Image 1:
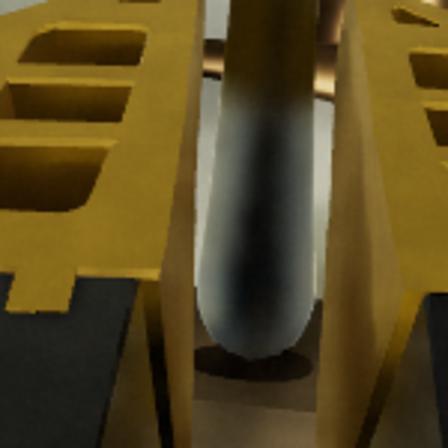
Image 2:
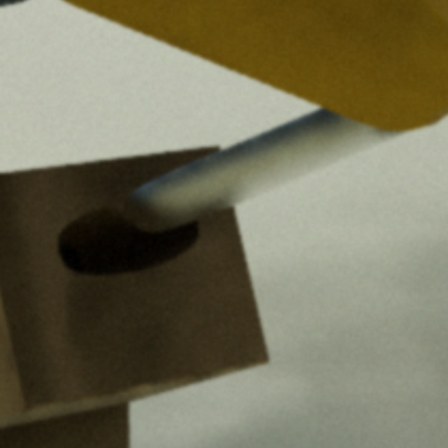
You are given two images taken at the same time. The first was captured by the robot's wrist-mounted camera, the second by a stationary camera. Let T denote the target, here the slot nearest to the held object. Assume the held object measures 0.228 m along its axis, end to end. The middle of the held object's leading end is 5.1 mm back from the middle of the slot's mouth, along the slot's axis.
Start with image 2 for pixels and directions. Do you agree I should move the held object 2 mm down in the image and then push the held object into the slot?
No. Tilt the held object's back end 2.1 degrees down in the image, pivoting on its leading end. Then make that move, and push it straight in.

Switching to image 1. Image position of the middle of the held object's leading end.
(252, 349)

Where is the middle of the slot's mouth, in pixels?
(250, 362)

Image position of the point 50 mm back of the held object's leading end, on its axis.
(273, 76)

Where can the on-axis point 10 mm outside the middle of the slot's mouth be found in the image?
(253, 319)

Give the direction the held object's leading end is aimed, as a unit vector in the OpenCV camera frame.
[-0.12, 0.71, 0.70]

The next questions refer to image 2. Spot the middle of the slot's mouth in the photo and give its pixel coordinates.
(129, 236)

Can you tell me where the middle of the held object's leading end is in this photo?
(152, 210)

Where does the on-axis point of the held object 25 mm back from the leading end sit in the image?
(296, 148)

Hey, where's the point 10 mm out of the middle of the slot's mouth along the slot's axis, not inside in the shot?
(184, 217)

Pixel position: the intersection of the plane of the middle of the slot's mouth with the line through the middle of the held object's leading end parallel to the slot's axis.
(124, 220)

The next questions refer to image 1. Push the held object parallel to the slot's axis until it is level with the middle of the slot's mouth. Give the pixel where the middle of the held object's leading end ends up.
(250, 371)
